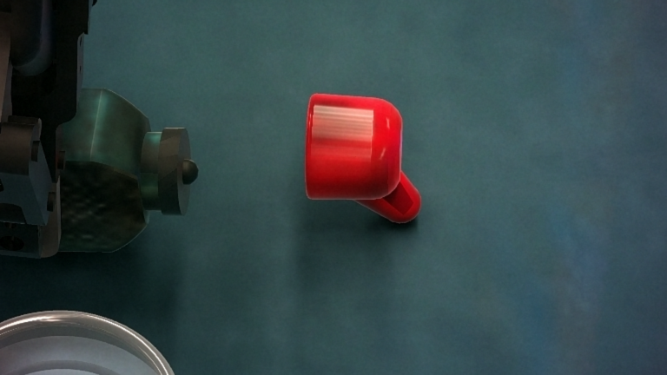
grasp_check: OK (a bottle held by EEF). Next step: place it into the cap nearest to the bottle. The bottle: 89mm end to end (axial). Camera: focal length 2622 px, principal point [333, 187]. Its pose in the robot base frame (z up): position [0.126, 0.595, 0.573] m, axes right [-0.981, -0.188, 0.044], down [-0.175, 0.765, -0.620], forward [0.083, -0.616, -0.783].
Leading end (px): [198, 172]
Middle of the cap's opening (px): [308, 146]
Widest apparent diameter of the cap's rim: 91 px
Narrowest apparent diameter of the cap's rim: 6 px
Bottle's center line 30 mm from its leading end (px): [86, 170]
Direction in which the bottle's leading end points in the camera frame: [0.99, 0.02, -0.10]
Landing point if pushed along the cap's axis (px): [303, 176]
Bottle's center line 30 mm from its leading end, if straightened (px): [86, 168]
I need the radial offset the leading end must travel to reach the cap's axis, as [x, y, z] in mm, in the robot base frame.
[1.5, -16.5, -7.6]
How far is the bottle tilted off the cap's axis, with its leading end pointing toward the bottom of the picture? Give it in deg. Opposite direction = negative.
-1
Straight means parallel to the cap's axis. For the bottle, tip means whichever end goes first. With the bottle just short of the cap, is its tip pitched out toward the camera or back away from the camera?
Out toward the camera
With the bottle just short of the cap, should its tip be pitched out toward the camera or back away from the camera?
Back away from the camera
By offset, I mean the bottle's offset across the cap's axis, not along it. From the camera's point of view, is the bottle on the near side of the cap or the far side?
The near side.
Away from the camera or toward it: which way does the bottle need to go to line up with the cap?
away
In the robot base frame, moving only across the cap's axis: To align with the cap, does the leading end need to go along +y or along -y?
-y
